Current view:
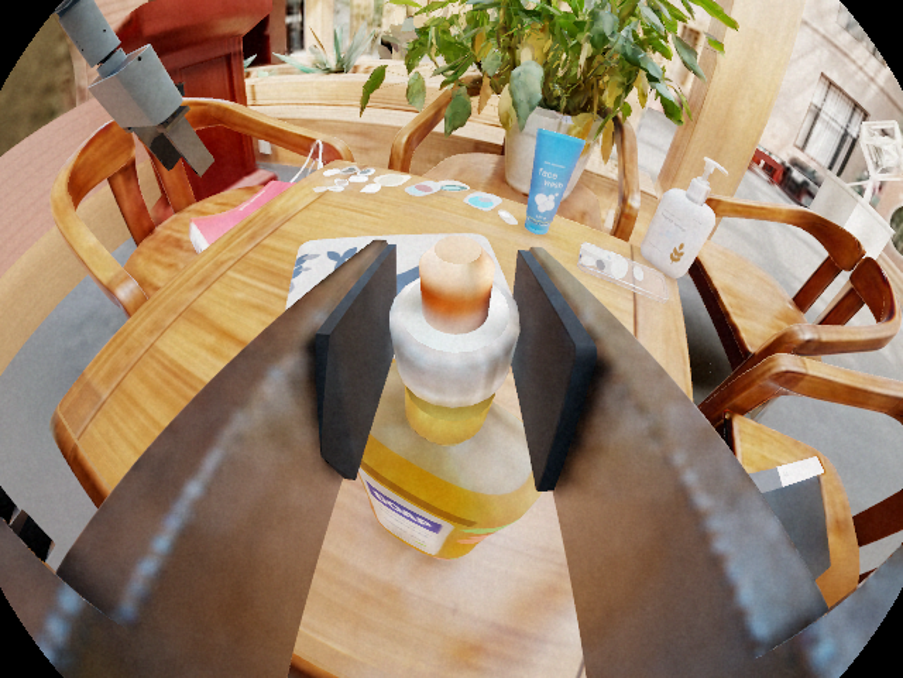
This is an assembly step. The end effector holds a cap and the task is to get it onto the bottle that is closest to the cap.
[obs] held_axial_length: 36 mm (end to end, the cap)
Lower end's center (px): (453, 356)
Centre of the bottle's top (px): (451, 380)
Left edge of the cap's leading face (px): (397, 348)
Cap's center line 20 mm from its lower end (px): (455, 305)
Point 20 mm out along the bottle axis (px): (460, 331)
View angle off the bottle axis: 33.9°
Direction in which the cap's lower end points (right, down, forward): [-0.02, 0.62, 0.79]
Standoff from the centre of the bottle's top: 4 mm
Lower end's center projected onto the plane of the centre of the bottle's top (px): (451, 364)
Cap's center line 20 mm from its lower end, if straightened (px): (462, 303)
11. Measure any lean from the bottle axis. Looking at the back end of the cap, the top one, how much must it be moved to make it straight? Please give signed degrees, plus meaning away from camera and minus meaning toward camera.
+2.7°
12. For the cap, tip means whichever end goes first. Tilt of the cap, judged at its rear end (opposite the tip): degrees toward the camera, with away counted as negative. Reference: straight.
2.7°
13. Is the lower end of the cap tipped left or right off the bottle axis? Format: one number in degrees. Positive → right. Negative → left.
4.3
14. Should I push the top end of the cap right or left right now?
Right
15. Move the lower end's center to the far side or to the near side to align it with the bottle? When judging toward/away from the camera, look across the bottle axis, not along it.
Near side
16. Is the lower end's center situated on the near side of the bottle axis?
No
